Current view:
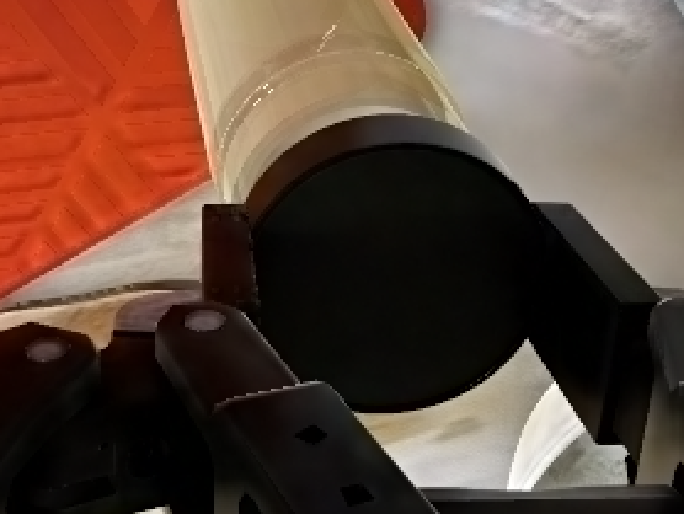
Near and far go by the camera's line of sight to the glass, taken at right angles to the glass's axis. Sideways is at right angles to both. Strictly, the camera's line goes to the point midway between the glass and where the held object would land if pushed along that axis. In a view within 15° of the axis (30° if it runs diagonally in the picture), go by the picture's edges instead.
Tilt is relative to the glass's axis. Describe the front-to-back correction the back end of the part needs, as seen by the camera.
Leaning away from the camera

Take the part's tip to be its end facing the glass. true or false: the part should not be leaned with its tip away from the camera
true

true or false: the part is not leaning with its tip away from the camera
false

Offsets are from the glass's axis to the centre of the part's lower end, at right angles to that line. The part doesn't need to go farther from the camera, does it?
No, it doesn't.

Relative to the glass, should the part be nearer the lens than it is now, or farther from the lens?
Nearer

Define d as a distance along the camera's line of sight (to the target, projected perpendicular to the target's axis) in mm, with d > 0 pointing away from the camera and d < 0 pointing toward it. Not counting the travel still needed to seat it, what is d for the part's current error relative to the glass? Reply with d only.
4
